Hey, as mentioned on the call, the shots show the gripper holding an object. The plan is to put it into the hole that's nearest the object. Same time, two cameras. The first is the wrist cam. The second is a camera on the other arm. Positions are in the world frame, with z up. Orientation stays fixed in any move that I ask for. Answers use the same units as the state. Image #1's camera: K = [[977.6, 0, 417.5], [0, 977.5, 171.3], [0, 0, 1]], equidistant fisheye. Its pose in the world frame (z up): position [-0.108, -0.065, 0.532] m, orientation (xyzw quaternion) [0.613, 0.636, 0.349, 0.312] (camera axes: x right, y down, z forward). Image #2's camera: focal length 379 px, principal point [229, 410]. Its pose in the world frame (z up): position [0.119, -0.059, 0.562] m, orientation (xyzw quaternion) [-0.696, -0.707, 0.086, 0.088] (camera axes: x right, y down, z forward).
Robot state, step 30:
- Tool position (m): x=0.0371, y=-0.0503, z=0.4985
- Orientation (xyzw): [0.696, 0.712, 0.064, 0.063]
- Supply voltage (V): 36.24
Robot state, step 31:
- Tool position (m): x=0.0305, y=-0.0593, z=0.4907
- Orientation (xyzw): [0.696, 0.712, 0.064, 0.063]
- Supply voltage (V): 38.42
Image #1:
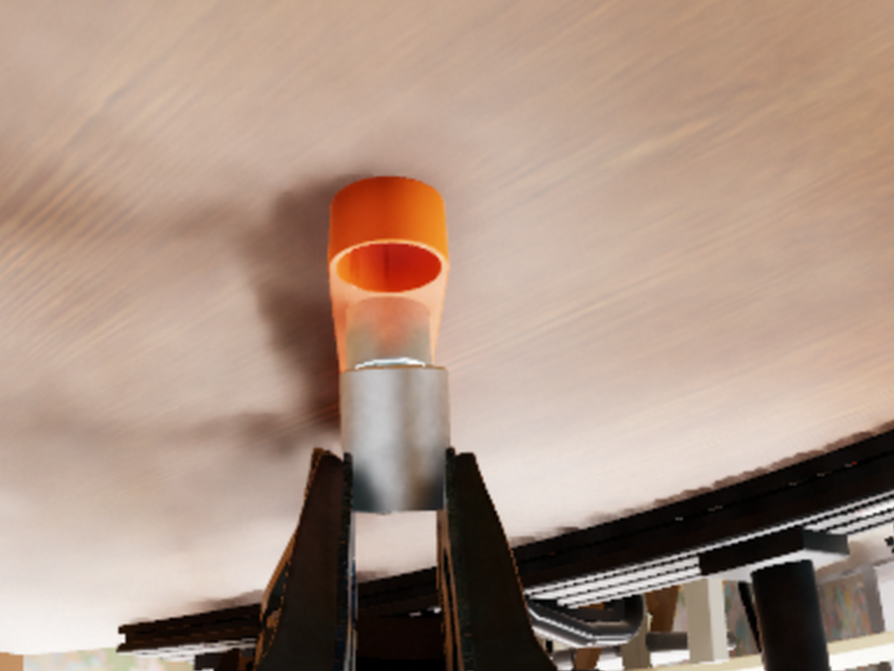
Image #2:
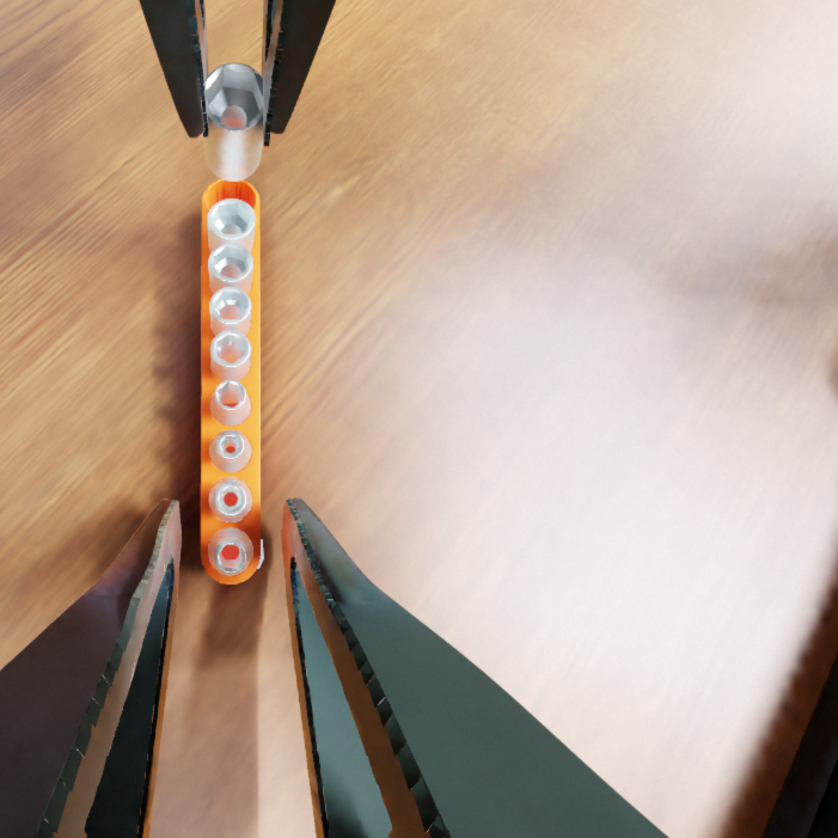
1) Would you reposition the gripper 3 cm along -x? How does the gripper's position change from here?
x=-0.0300, y=0.0000, z=0.0000
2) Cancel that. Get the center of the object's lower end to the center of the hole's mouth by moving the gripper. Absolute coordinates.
x=0.0302, y=-0.0598, z=0.4740
